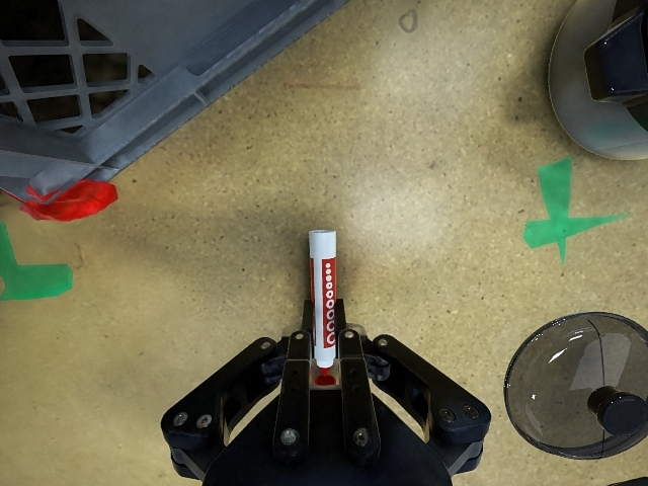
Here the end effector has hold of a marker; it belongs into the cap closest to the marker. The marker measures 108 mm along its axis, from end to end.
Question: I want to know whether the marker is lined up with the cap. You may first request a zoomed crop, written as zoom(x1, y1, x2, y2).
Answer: zoom(270, 330, 380, 440)
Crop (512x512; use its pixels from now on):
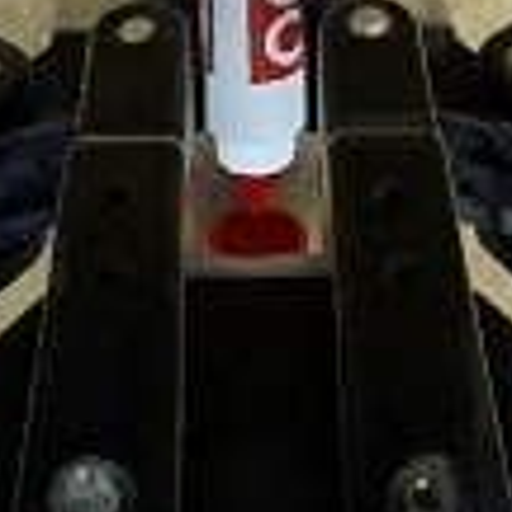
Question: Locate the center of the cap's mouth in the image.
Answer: x=257, y=235
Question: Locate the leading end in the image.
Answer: x=256, y=207
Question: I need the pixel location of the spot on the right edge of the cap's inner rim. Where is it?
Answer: x=298, y=234
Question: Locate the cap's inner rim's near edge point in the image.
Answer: x=258, y=264
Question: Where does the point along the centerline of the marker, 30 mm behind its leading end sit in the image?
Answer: x=253, y=33
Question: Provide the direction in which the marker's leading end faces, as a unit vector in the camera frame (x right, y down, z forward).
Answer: [0.02, 0.99, 0.16]
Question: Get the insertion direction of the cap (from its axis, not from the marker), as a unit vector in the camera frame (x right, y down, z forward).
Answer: [0.03, 0.99, 0.15]
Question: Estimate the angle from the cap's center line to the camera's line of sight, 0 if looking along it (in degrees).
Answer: 54 deg
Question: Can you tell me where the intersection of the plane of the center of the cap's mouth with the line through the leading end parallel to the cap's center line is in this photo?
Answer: x=257, y=242
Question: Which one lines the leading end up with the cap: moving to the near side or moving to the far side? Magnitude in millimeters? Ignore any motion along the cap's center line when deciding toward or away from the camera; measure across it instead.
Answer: Far side, 1.6 mm
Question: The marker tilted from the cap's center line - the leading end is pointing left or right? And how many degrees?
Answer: 0 deg
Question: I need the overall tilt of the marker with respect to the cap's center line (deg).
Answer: 1 deg
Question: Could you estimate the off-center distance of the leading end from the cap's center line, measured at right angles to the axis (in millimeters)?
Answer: 1.6 mm
